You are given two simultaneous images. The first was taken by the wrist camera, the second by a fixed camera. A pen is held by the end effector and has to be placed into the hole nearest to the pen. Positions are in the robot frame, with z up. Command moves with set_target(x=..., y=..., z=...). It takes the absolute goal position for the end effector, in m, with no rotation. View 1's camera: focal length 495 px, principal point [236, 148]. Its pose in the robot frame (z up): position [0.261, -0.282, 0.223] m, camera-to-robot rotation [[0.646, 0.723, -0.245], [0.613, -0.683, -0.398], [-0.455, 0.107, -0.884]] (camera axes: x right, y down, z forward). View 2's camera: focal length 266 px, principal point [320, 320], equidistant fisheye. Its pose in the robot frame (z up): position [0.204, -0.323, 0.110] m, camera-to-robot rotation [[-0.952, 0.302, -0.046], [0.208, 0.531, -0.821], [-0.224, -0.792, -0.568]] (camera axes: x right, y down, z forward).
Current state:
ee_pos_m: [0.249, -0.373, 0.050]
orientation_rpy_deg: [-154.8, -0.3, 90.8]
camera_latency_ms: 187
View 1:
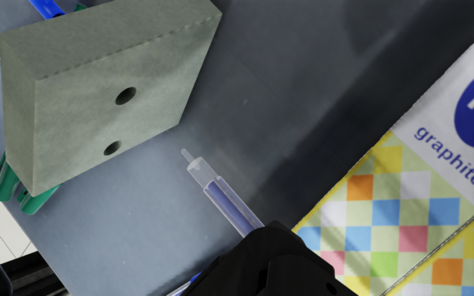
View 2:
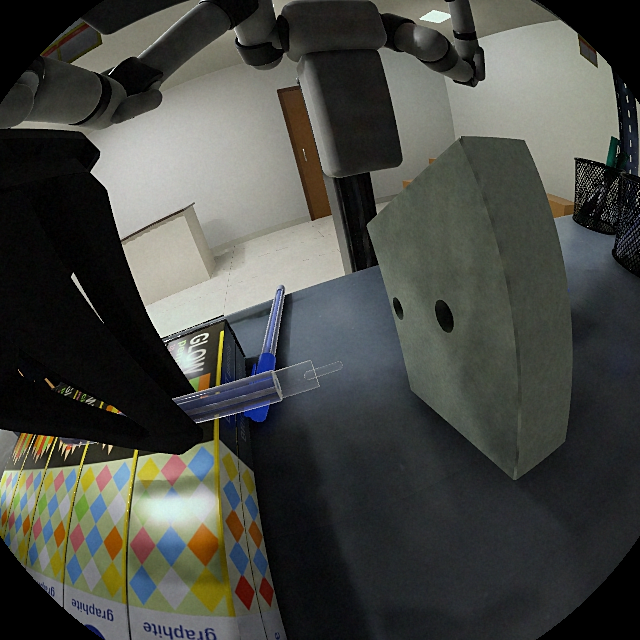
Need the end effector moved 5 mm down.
set_target(x=0.249, y=-0.373, z=0.045)
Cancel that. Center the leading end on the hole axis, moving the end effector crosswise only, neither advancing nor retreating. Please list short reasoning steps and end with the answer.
Now at [0.249, -0.373, 0.050]
Move by [0.000, -0.003, 0.002]
x: 0.249 + 0.000 = 0.249
y: -0.373 - 0.003 = -0.376
z: 0.050 + 0.002 = 0.052
So: set_target(x=0.249, y=-0.376, z=0.052)
